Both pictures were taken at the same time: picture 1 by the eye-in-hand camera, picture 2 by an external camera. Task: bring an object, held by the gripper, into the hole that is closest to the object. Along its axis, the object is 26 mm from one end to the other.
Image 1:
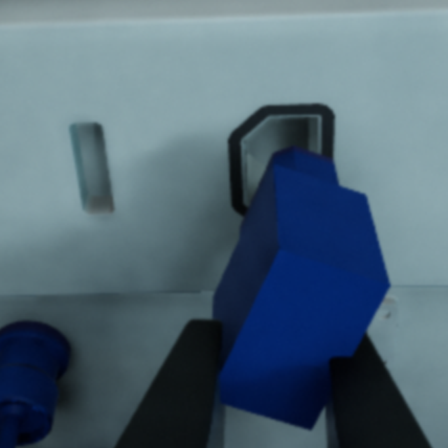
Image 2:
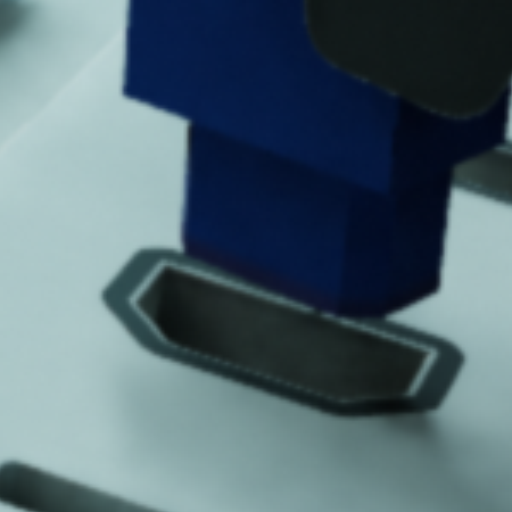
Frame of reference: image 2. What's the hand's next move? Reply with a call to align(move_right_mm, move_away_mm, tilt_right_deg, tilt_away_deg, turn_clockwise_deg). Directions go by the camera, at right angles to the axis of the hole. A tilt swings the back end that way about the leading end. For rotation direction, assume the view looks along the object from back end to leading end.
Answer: align(-0.2, 0.1, 8, -1, 0)
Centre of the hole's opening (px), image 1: (281, 172)
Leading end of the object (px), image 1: (283, 199)
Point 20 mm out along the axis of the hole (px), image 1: (291, 282)
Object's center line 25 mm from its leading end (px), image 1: (295, 336)
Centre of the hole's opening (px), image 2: (276, 337)
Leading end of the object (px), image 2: (298, 267)
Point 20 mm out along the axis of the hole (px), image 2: (346, 58)
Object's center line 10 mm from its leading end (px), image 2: (311, 122)
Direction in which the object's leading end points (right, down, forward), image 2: [-0.03, 0.89, 0.46]
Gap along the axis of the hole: 5.4 mm
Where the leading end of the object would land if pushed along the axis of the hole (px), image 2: (280, 338)
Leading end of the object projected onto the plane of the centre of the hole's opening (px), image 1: (280, 173)
